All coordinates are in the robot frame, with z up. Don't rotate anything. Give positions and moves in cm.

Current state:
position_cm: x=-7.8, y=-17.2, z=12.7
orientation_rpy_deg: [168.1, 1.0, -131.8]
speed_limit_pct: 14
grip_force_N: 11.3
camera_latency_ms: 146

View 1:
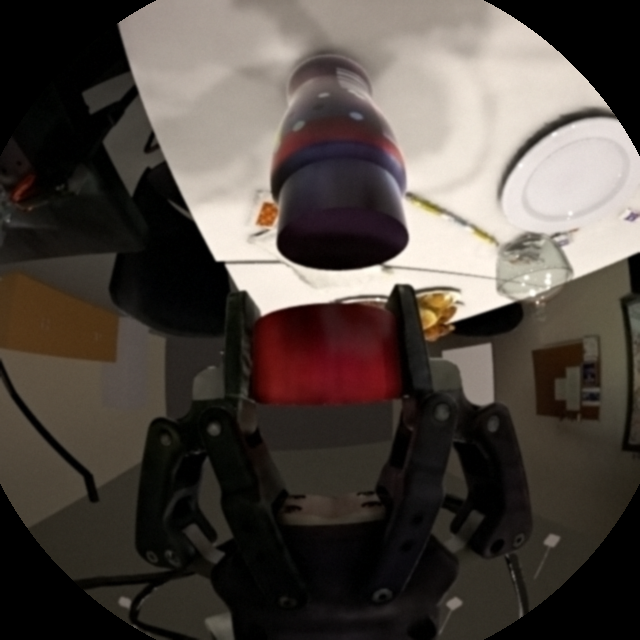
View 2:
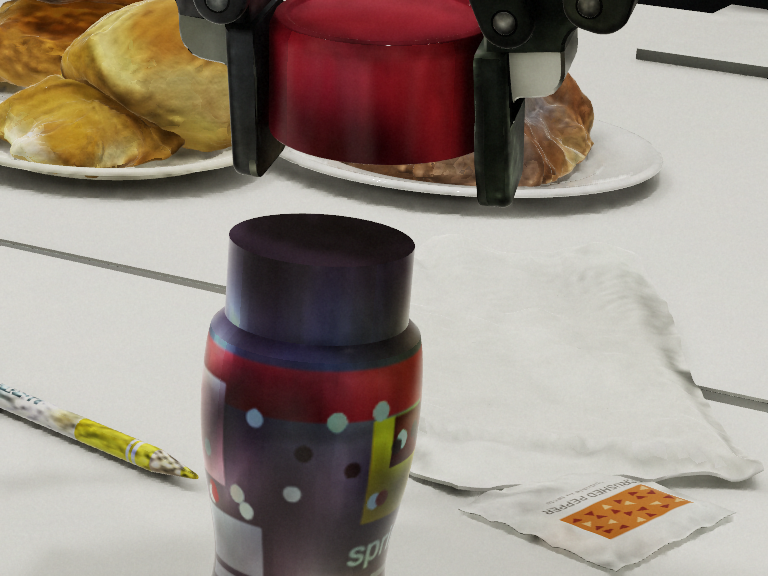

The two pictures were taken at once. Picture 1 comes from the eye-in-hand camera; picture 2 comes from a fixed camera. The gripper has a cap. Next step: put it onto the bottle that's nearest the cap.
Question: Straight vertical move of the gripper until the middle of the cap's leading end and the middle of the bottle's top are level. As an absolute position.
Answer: x=-7.8, y=-17.2, z=10.5

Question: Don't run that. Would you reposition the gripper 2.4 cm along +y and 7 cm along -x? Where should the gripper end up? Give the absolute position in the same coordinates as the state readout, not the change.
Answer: x=-14.8, y=-14.8, z=12.7
